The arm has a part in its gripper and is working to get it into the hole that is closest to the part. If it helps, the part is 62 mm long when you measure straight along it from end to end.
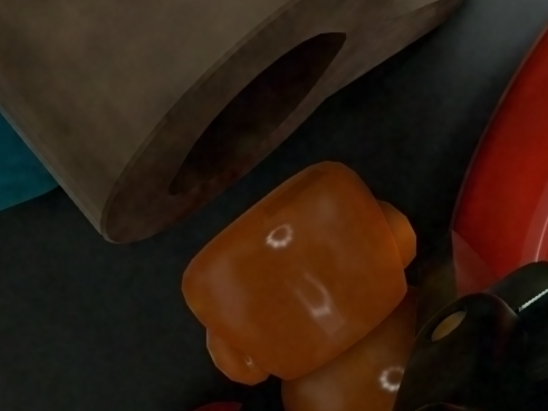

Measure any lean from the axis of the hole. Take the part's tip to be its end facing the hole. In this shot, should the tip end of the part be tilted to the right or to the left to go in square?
It should be tilted to the left.
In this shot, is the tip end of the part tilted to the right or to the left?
It's tilted to the right.
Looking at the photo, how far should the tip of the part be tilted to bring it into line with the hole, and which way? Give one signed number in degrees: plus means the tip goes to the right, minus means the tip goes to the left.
-3.7°
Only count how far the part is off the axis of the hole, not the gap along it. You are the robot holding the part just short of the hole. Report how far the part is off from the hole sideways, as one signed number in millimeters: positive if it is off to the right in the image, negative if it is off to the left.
-12.6 mm
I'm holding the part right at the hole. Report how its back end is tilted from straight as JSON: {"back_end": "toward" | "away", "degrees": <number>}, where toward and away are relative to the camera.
{"back_end": "away", "degrees": 5.6}
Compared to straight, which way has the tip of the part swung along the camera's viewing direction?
Toward the camera
